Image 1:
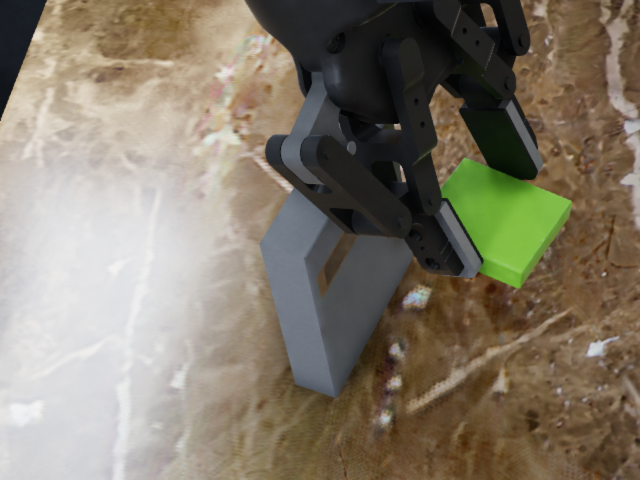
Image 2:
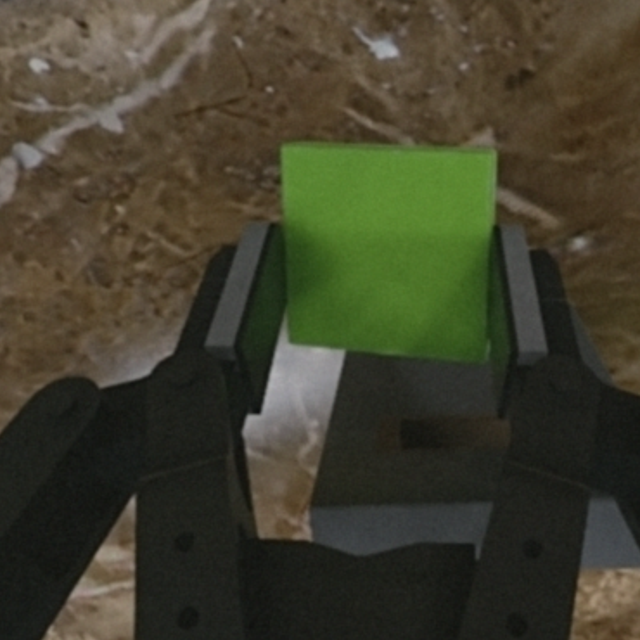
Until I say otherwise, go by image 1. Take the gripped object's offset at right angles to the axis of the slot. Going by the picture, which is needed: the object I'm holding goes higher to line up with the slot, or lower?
lower

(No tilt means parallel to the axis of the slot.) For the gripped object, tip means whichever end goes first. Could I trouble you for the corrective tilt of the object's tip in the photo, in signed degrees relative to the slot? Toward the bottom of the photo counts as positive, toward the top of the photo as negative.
+6.8°

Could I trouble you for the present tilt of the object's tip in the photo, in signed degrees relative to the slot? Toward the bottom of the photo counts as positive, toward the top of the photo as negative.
-6.8°

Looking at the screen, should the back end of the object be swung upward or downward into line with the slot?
upward

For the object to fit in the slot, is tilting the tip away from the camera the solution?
Yes

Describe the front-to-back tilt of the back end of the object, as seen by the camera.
Leaning away from the camera

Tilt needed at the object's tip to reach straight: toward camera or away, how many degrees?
Away, 2.6°

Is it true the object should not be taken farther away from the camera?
Yes
